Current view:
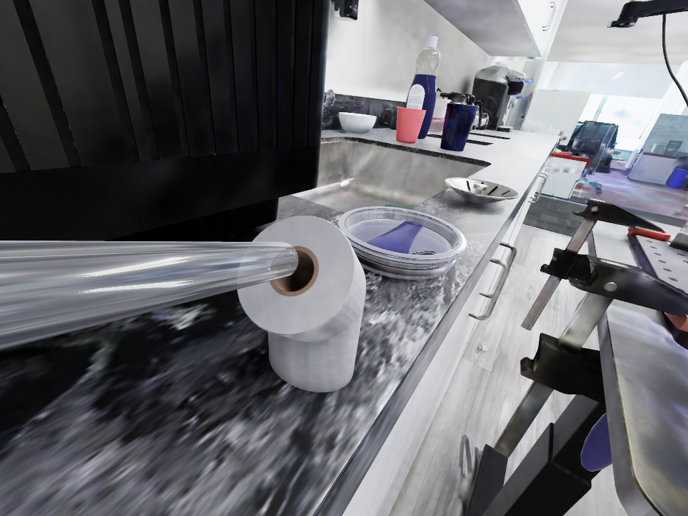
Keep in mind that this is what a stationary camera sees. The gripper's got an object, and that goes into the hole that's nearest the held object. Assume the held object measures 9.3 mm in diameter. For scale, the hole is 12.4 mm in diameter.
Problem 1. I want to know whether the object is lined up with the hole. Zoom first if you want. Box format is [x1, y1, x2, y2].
[190, 150, 370, 330]
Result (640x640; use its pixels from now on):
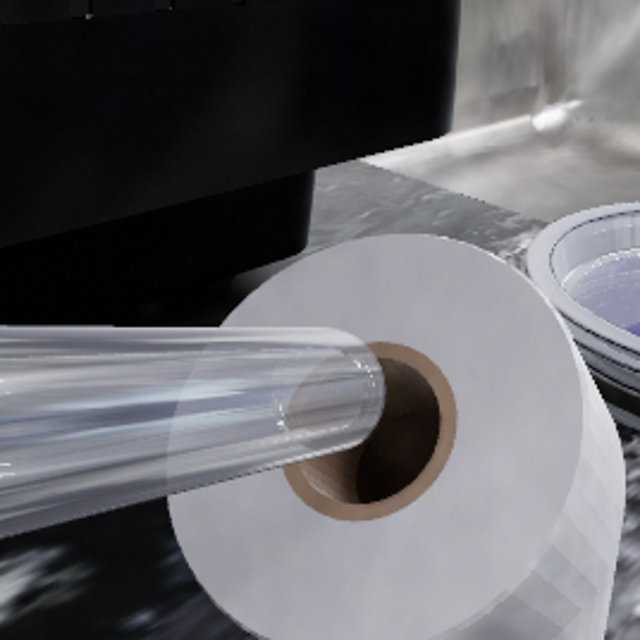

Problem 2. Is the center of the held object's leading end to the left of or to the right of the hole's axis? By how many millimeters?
left, 0.3 mm

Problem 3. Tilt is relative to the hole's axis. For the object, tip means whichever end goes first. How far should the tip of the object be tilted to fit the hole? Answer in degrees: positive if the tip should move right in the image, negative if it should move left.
-3°

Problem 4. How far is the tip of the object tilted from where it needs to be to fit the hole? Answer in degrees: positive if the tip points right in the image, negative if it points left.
+3°

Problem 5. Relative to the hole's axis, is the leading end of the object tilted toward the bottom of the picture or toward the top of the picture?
up

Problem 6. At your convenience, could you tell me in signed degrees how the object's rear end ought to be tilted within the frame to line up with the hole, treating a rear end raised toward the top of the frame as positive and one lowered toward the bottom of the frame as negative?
+23°

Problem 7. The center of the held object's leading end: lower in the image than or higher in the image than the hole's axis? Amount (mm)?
higher, 0.6 mm

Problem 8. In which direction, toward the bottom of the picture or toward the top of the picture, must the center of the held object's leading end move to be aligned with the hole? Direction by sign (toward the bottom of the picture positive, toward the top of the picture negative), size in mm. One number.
0.6

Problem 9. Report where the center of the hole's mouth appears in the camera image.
(366, 428)

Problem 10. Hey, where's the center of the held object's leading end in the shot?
(327, 390)

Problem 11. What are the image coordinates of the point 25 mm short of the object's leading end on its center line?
(104, 418)

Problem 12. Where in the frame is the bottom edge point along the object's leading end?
(334, 452)

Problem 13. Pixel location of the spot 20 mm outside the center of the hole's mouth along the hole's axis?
(246, 328)

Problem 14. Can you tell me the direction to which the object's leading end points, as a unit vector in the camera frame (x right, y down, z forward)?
[0.25, -0.05, 0.97]

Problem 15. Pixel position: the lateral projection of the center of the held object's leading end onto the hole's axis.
(330, 398)

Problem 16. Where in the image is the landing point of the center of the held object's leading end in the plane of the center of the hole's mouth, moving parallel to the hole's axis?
(363, 421)

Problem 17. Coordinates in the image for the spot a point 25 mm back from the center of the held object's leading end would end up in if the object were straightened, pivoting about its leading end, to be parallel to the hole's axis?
(131, 224)

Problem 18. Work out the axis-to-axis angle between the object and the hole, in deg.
24°
